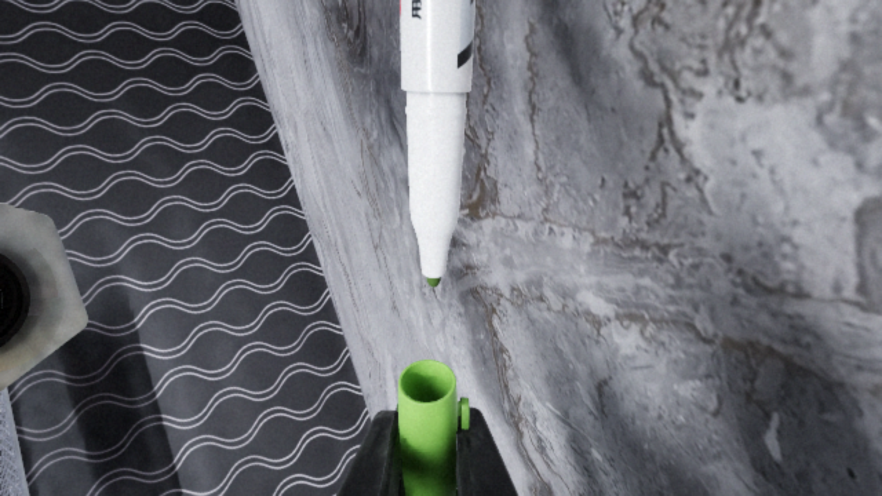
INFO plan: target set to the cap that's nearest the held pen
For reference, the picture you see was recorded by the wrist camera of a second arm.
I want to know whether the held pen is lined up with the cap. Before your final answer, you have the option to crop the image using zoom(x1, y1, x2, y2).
zoom(260, 90, 590, 420)
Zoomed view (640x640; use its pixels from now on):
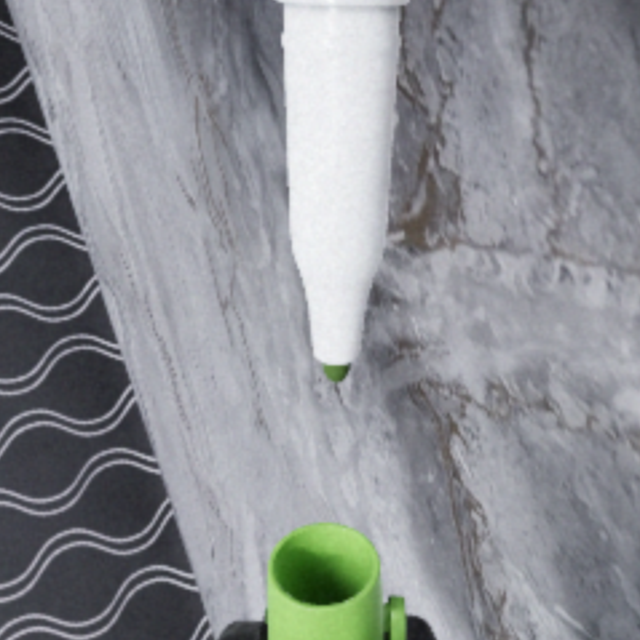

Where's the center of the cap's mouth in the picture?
(323,563)

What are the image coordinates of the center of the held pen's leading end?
(336,382)

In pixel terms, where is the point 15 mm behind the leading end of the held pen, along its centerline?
(338,223)

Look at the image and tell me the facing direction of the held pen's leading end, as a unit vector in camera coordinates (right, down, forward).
[-0.02, 0.91, 0.41]

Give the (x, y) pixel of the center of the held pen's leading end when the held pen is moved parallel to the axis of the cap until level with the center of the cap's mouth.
(338,527)

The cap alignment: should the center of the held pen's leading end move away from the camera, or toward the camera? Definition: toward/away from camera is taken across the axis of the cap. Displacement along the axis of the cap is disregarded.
Toward

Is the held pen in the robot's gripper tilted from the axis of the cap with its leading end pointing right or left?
Left

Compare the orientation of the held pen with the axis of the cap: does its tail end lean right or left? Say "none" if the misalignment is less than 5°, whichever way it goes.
none

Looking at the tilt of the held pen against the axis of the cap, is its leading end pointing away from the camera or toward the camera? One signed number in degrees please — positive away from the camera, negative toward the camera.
-8
